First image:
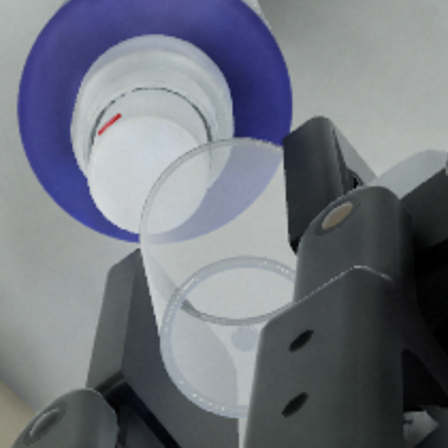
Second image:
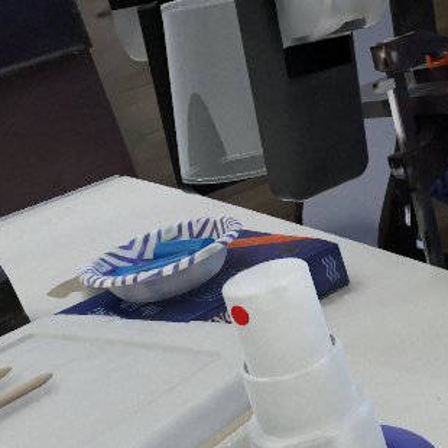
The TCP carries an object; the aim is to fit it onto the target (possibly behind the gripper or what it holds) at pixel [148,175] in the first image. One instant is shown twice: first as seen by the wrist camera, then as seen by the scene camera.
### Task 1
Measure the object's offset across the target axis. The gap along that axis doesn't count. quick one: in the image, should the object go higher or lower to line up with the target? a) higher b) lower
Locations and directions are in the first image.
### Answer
a

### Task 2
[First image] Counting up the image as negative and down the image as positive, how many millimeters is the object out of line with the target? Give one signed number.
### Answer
+3.3 mm

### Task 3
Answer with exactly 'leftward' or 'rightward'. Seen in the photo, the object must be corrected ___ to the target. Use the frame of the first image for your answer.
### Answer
leftward

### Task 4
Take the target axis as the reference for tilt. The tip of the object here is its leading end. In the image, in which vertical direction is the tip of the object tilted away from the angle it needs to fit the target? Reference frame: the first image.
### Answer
Up

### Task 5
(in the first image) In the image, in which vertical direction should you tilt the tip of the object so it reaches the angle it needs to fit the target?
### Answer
Down
